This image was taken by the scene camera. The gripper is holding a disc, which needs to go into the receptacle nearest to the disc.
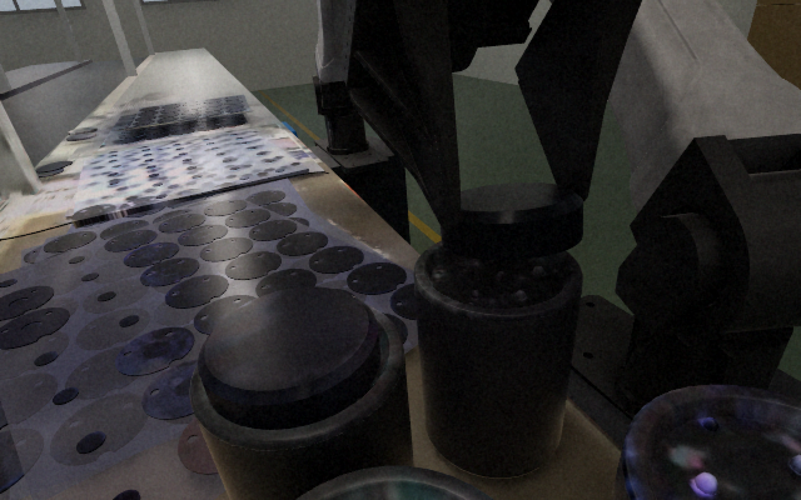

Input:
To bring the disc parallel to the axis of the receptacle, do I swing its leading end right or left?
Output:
Left

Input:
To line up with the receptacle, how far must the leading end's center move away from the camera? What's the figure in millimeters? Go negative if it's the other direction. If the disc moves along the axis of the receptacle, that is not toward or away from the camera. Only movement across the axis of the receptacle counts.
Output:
-3.4

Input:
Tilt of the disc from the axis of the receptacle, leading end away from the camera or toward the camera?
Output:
Toward

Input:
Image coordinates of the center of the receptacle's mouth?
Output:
(495, 265)

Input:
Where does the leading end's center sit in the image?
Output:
(509, 236)

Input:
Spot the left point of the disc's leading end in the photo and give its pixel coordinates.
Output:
(442, 239)

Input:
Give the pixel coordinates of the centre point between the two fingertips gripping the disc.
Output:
(521, 216)

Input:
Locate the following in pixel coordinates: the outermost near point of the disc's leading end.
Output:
(508, 260)

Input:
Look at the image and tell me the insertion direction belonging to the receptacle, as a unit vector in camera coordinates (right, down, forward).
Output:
[0.07, 0.88, 0.47]

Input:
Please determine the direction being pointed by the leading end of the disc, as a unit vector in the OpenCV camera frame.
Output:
[0.12, 0.94, 0.32]

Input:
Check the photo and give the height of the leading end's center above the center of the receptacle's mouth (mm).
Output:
13.1 mm

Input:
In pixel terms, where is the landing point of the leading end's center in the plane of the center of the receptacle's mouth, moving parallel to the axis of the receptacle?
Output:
(508, 262)
